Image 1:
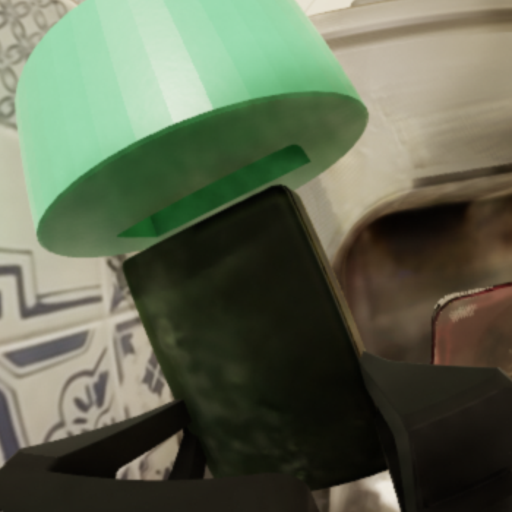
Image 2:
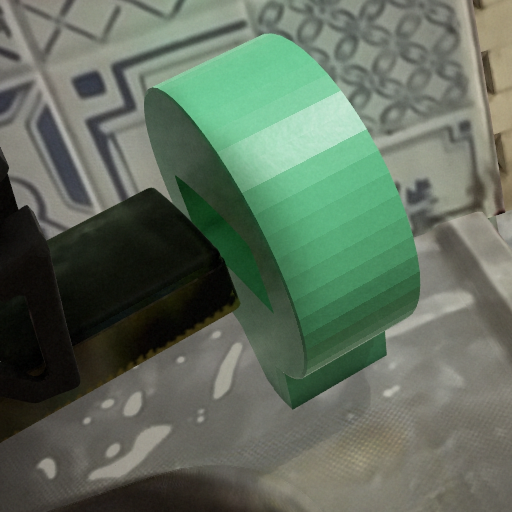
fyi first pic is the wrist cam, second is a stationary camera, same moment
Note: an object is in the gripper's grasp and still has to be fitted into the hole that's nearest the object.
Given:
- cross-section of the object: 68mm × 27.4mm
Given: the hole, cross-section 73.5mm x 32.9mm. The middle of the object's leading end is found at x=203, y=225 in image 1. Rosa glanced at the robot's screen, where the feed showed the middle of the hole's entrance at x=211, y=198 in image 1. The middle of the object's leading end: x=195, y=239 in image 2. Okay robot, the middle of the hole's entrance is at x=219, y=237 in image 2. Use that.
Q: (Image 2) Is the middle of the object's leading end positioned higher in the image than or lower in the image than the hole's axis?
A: Higher
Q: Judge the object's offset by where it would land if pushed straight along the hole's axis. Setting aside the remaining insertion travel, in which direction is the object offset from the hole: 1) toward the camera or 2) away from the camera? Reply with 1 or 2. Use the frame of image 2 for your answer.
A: 2
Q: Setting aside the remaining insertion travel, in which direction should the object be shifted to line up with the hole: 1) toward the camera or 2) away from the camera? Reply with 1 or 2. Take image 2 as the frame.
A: 1
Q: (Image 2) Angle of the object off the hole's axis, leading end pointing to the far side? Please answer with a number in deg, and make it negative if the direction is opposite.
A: 1
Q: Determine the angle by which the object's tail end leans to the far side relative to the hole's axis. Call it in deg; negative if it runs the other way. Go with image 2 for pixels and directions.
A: -1
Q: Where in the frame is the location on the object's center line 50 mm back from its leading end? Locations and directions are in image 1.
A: x=257, y=353
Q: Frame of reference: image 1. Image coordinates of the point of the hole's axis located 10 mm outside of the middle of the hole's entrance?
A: x=222, y=224
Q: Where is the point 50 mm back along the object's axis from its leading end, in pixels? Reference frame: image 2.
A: x=79, y=301
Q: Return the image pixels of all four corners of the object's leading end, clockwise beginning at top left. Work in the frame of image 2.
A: x=153, y=180, x=221, y=246, x=243, y=303, x=174, y=233
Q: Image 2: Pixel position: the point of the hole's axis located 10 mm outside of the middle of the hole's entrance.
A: x=196, y=249
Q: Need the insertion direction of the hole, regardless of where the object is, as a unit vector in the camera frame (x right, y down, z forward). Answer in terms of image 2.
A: [0.86, -0.46, 0.22]
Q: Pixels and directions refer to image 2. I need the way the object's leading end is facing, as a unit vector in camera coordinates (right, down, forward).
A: [0.85, -0.47, 0.24]
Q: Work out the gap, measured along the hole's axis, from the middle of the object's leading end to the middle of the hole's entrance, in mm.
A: 7.6 mm
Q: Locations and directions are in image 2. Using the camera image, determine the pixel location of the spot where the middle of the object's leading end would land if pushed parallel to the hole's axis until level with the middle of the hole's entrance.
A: x=212, y=230
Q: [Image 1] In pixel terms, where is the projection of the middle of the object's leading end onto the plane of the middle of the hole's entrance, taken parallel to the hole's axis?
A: x=196, y=206
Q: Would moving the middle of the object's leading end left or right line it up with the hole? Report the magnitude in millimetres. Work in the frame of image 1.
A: Right, 6.2 mm
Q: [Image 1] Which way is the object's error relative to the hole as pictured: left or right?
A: Left
